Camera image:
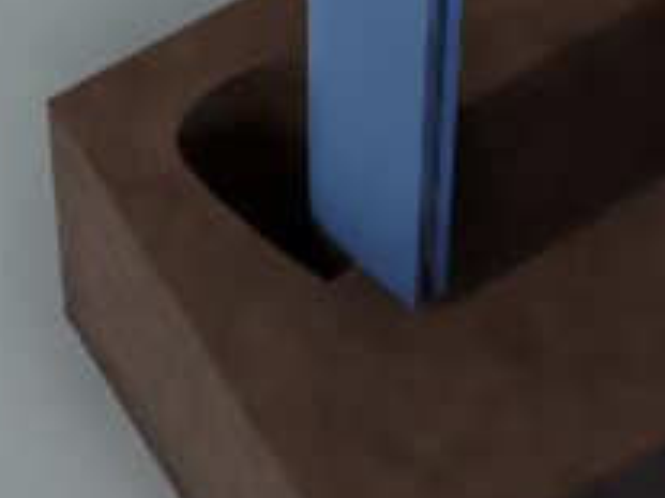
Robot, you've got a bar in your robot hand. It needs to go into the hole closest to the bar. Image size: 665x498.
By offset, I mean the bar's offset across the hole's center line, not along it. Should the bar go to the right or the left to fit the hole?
It should go to the left.
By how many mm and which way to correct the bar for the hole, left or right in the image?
7.1 mm left
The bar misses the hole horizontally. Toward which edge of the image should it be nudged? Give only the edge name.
left
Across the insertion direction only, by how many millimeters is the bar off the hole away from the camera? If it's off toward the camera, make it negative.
-5.5 mm
